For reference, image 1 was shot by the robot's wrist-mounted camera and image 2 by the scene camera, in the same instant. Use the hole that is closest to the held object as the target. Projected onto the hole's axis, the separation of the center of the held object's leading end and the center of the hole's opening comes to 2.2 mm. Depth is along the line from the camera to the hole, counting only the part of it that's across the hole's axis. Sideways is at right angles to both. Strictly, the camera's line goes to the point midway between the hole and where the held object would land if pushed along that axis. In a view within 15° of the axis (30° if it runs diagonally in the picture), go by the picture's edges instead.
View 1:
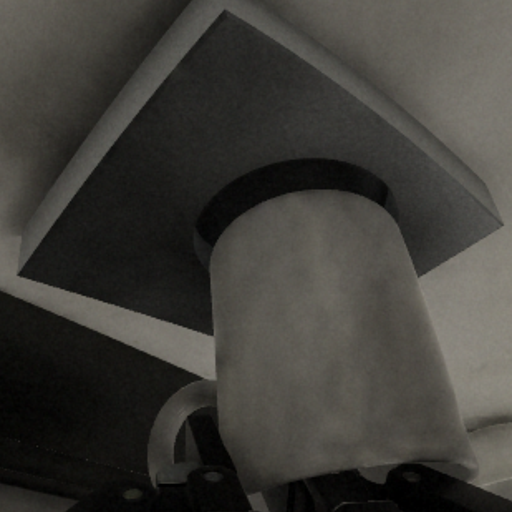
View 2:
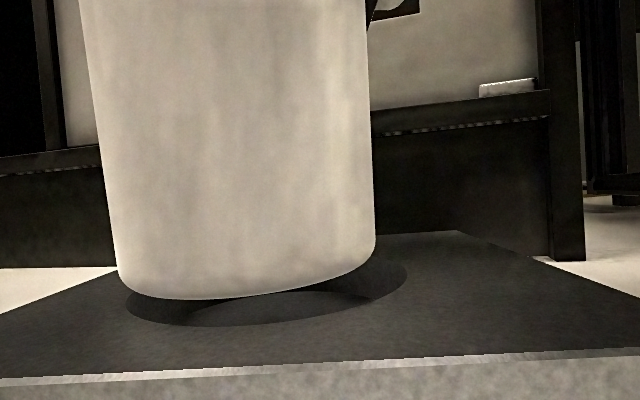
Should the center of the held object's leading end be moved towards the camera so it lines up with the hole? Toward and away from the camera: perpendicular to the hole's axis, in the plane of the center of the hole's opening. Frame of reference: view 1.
yes

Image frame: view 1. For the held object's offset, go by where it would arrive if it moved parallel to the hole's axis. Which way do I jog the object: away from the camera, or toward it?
toward

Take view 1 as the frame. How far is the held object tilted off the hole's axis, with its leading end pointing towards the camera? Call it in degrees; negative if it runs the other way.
1

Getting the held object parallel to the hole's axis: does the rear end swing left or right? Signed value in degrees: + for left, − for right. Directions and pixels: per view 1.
1

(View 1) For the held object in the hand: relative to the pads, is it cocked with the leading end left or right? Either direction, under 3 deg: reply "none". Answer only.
none

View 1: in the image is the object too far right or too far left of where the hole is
too far right

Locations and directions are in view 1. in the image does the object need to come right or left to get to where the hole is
left
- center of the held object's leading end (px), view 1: x=304, y=249
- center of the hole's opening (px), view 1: x=297, y=235
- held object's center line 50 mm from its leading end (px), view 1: x=333, y=390
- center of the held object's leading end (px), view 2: x=255, y=267
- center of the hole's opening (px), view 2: x=272, y=277
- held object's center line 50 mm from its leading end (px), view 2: x=237, y=76
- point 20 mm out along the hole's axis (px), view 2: x=266, y=199
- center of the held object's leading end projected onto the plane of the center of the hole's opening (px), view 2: x=256, y=276
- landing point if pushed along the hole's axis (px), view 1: x=303, y=243
